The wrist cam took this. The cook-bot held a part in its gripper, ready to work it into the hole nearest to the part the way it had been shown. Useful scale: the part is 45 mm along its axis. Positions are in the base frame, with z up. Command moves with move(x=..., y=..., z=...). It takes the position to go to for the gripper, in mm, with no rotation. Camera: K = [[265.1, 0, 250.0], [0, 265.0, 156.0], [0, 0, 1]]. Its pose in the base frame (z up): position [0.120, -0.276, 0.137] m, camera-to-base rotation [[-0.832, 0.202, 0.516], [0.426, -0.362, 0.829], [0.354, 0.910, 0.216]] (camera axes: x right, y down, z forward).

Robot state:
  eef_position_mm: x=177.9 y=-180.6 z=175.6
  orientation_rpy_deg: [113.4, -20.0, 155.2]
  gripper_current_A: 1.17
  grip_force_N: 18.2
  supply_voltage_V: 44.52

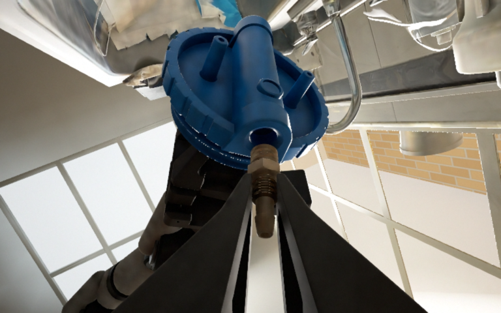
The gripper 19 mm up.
move(x=177.9, y=-180.6, z=194.6)
